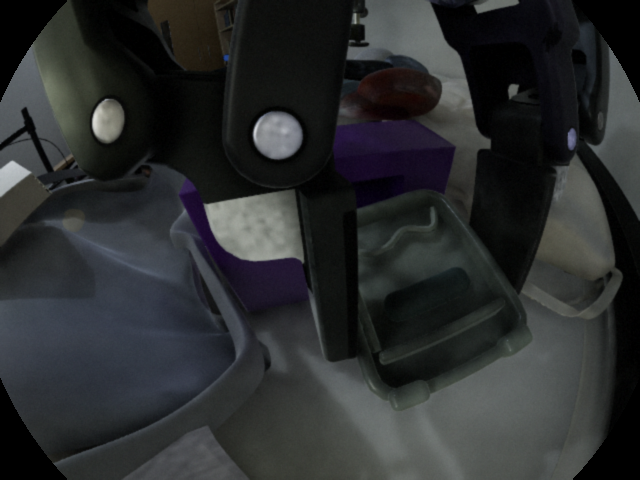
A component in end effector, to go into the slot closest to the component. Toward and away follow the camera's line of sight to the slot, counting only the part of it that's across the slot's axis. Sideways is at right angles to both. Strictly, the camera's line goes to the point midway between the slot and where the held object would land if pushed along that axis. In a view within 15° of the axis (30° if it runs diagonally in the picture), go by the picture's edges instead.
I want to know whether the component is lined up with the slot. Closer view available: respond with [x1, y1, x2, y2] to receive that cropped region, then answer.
[220, 90, 580, 450]
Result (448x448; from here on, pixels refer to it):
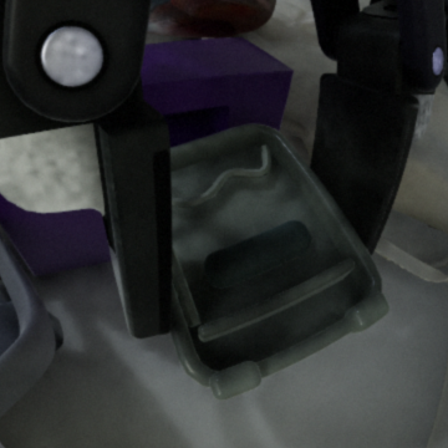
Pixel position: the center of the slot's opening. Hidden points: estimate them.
(158, 134)
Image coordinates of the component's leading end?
(197, 151)
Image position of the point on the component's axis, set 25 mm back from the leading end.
(238, 227)
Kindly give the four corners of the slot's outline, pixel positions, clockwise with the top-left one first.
(76, 131), (230, 105), (225, 139), (84, 166)
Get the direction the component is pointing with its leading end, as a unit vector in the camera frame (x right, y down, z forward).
[-0.22, -0.73, 0.65]
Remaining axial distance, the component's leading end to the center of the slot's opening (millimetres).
8.6 mm
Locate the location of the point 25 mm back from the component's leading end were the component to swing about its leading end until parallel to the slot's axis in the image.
(239, 223)
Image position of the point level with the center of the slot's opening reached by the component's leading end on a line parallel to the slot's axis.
(185, 134)
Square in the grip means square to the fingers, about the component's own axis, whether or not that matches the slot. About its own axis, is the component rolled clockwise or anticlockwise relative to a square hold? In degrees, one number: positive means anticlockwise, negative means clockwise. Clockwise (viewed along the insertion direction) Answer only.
+11
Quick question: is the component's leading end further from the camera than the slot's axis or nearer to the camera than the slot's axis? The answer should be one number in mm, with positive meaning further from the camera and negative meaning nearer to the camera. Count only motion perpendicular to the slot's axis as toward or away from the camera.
+4.9
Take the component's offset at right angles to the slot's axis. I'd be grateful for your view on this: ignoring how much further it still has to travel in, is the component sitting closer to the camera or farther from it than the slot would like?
farther
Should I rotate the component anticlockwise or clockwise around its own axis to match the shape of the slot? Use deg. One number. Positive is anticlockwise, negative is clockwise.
-11
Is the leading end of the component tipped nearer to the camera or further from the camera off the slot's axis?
Nearer
